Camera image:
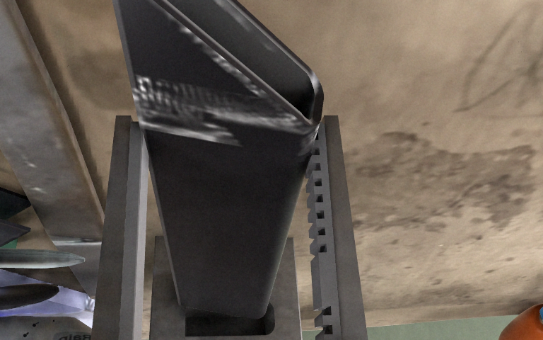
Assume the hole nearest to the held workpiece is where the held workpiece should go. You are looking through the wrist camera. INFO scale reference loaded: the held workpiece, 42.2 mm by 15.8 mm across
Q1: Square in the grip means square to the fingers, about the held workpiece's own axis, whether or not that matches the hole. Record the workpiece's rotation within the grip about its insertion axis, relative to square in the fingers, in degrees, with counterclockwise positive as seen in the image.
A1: -11.9°
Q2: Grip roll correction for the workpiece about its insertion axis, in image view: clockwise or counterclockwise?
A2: counterclockwise
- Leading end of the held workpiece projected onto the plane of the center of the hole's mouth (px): (224, 298)
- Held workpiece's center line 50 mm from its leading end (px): (226, 260)
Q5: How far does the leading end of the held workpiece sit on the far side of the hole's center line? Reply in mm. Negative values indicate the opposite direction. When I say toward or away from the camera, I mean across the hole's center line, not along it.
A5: 8.2
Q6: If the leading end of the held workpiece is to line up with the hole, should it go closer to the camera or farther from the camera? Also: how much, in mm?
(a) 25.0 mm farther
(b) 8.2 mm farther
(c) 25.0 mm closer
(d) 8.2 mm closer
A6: d
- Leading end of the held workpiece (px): (225, 297)
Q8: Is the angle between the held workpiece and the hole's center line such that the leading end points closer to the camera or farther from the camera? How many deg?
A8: Farther, 1.7°
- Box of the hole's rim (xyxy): [185, 300, 275, 336]
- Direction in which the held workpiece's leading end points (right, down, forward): [-0.09, 0.51, 0.86]
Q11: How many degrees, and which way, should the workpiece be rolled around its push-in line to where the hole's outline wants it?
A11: 12.2° counterclockwise.
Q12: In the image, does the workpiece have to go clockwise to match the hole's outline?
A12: No.
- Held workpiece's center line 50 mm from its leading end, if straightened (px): (235, 259)
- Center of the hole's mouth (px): (230, 317)
